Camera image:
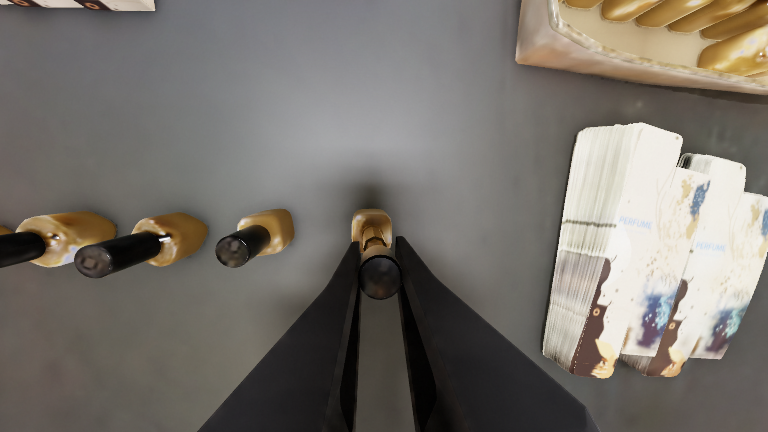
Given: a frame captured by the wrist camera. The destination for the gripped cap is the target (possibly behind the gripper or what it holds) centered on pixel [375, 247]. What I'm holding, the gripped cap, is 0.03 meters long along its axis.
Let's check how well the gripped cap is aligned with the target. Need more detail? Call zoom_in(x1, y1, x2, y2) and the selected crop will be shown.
zoom_in(300, 210, 410, 320)
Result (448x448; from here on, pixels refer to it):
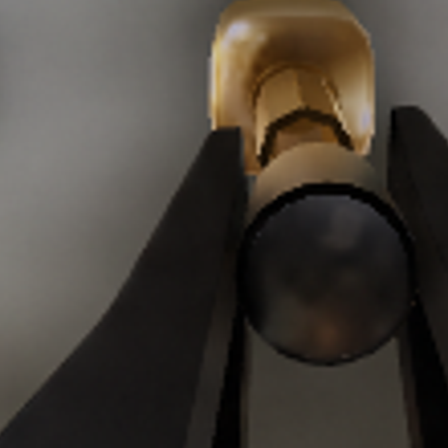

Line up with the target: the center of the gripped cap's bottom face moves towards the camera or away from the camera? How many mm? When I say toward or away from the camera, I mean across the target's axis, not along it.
3.7 mm towards

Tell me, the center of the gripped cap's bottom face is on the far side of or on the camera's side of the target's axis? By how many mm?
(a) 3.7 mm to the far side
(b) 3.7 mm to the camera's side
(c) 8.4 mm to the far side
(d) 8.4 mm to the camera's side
a

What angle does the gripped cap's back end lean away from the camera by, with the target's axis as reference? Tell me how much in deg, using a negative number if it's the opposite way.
-9

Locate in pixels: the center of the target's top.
(305, 153)

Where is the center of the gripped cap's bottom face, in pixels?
(318, 211)

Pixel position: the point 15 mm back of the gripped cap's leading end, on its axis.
(322, 239)

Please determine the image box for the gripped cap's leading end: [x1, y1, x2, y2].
[248, 141, 388, 281]

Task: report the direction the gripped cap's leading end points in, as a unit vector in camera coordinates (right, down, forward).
[-0.05, -0.01, 1.00]

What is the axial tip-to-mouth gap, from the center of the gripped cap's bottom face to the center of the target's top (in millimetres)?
11.2

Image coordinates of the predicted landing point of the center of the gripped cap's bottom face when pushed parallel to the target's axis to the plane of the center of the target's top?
(312, 181)

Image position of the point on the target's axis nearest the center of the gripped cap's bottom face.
(311, 180)
